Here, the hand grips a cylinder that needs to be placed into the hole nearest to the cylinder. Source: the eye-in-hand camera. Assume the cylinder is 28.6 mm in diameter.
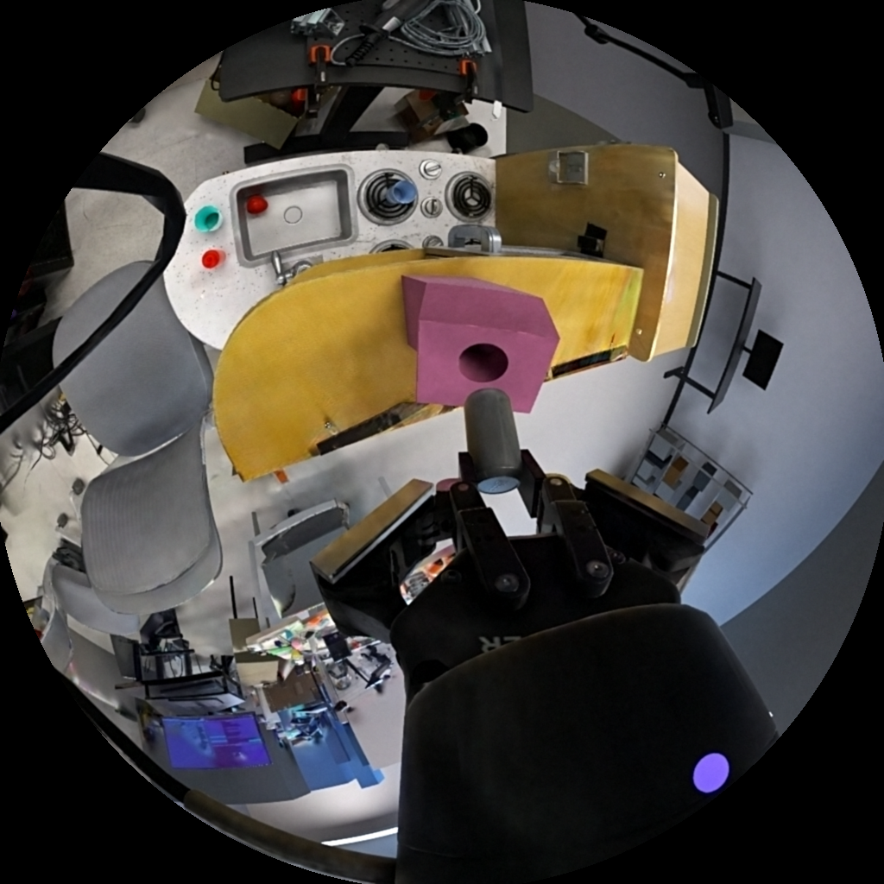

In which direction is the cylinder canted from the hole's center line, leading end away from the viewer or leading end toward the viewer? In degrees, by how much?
Toward, 6 degrees
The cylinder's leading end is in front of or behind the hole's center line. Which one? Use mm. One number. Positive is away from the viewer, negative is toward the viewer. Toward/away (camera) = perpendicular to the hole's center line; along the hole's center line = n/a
+8
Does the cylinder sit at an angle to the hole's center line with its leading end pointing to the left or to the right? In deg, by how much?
Left, 4 degrees
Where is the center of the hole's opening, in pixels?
[483, 363]
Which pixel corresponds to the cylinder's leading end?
[486, 402]
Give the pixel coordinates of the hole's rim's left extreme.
[458, 365]
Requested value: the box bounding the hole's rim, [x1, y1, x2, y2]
[457, 343, 508, 382]
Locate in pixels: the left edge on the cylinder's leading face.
[463, 404]
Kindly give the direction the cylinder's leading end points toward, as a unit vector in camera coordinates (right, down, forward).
[-0.03, -0.85, 0.52]
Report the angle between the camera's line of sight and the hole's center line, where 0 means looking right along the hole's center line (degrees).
39 degrees
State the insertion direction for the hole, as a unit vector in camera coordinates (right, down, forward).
[0.05, -0.80, 0.60]
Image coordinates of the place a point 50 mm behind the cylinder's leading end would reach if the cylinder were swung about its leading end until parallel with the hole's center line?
[490, 473]
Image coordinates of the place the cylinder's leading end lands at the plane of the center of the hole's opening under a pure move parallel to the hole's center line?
[484, 373]
